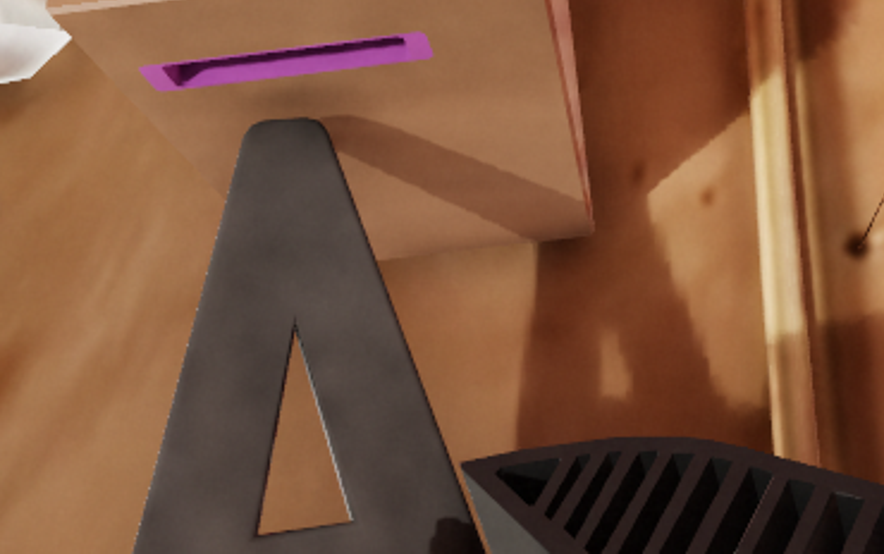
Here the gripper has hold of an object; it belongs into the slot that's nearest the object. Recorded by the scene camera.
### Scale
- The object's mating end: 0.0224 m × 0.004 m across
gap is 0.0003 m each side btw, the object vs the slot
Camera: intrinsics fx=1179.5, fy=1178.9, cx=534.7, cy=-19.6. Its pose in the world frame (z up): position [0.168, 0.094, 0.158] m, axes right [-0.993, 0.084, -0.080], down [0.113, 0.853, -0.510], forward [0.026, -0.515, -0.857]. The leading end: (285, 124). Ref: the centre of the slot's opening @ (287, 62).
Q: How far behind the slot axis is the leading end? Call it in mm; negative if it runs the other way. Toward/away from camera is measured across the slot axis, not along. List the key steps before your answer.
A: Leading end at (285, 124), slot at (287, 62)
Gap along the axis ≈ 2.2 mm
Pushed straight in, it lands at (285, 104)
Its miss has a component of 41.5 px away from the viewer
Scale that way ≈ 4.58 px/mm
Offset = 41.5 / 4.58 = 9.1 mm
=> +9.1
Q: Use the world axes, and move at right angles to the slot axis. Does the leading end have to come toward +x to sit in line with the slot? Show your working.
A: Move to the right ≈ 0.1 mm, along [-0.96, 0.00, -0.27]
Move away from the viewer ≈ -9.1 mm, along [0.27, 0.00, -0.96]
x: 0.1 × -0.96 + -9.1 × 0.27 = -2.6 mm
=> no
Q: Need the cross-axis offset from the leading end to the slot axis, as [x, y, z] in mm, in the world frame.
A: [-2.5, 0.0, 8.7]
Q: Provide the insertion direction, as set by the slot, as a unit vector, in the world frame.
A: [0.00, -1.00, 0.00]
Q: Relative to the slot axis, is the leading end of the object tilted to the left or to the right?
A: left
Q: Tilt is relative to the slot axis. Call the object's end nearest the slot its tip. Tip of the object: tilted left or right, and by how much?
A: Left by 4°
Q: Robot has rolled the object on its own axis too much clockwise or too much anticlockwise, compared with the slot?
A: clockwise
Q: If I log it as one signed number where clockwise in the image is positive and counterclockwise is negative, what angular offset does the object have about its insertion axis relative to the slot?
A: 16°
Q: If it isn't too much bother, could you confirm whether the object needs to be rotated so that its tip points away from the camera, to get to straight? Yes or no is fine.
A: Yes
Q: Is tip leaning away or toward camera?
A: toward
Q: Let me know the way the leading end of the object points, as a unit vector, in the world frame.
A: [0.05, -1.00, 0.07]
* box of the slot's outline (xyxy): [159, 36, 412, 87]
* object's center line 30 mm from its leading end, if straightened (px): (276, 439)
